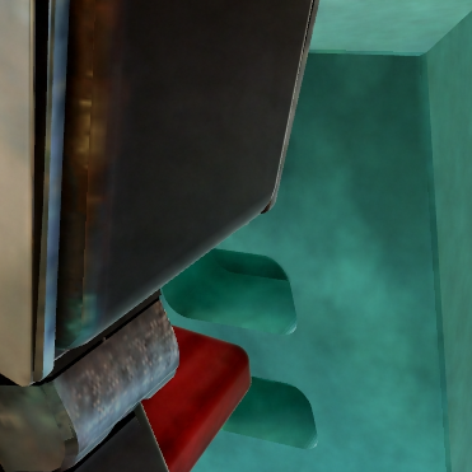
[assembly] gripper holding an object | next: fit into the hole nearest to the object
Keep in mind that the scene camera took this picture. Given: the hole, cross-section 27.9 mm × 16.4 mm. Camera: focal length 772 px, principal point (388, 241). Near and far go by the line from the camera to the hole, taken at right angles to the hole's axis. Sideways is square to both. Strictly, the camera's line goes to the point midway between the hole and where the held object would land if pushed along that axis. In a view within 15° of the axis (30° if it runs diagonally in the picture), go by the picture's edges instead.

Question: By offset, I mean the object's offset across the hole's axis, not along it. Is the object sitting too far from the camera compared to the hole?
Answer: Yes

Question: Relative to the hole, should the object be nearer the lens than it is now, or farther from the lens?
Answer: Nearer

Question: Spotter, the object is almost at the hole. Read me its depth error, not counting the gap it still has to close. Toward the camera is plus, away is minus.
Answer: -1.7 mm

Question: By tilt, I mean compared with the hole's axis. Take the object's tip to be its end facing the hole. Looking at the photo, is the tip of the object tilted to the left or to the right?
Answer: To the left.

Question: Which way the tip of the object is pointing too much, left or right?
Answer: It points too much to the left.

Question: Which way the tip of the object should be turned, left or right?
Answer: It should be turned to the right.

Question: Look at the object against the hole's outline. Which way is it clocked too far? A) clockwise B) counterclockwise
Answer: A

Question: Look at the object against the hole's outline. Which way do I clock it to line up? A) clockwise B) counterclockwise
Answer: B

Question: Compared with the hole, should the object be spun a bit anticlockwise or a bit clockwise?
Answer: anticlockwise

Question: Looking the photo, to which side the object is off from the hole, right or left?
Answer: Right

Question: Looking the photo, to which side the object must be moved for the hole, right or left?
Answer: Left
